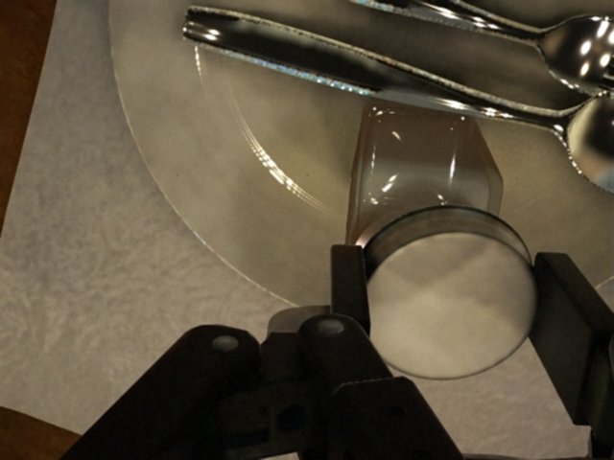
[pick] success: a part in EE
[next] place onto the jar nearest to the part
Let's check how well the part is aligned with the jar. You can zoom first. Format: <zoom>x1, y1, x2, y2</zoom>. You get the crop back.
<zoom>260, 130, 590, 460</zoom>
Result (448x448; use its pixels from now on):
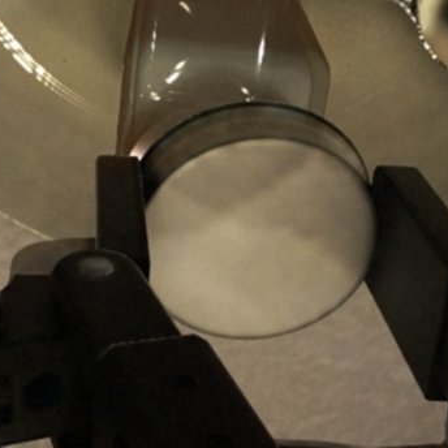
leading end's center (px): [245, 209]
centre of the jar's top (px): [220, 195]
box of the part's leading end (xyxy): [123, 99, 369, 306]
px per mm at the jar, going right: 5.4
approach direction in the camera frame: [0.12, -0.37, 0.92]
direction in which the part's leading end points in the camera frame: [0.01, -0.47, 0.88]
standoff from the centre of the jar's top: 7.5 mm
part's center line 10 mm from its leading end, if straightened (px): [248, 234]
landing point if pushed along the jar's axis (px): [243, 191]
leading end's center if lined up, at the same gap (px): [221, 212]
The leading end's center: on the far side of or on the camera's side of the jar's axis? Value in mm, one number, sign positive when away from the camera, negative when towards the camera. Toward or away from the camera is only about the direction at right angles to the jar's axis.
-0.4
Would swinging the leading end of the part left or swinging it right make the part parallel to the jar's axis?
right
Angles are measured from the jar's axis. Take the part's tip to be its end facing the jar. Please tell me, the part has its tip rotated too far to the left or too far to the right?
Too far to the left.
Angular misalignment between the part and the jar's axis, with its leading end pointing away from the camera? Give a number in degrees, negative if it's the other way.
-7.5
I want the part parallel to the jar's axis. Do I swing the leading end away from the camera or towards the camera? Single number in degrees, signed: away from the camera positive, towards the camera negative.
7.5
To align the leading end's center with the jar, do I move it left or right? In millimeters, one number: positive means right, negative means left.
-4.3
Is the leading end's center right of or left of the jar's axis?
right
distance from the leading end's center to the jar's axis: 4.3 mm
